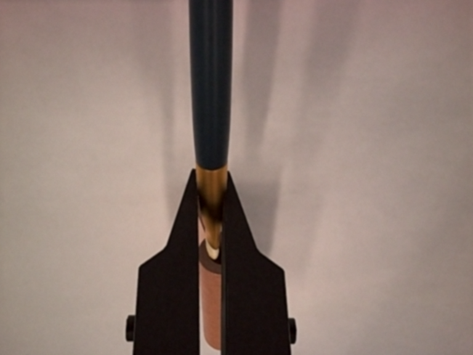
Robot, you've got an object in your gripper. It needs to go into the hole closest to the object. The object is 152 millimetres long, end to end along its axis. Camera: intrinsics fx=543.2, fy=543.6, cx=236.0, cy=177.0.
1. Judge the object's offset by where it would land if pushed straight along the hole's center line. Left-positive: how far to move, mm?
-3.2 mm
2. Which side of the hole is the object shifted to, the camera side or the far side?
The camera side, 4.1 mm.
